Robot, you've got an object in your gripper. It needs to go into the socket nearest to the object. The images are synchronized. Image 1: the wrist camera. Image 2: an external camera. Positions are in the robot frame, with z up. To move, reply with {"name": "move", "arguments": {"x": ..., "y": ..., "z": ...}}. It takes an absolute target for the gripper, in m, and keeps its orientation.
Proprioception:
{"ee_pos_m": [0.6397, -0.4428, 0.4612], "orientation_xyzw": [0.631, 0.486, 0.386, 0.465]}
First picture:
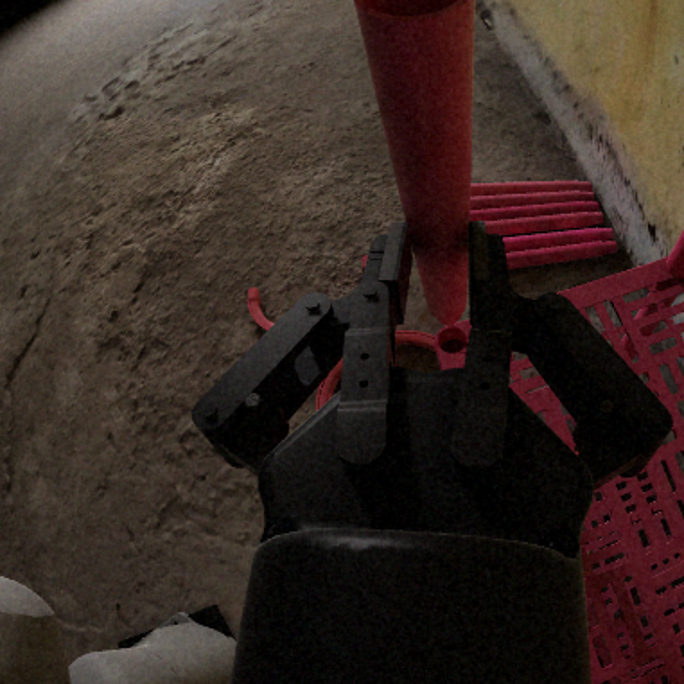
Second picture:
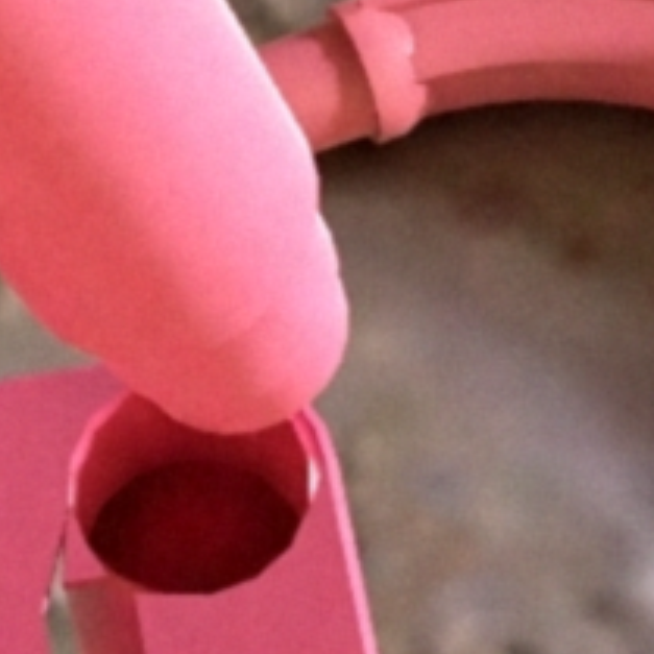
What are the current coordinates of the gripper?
[0.6397, -0.4428, 0.4612]
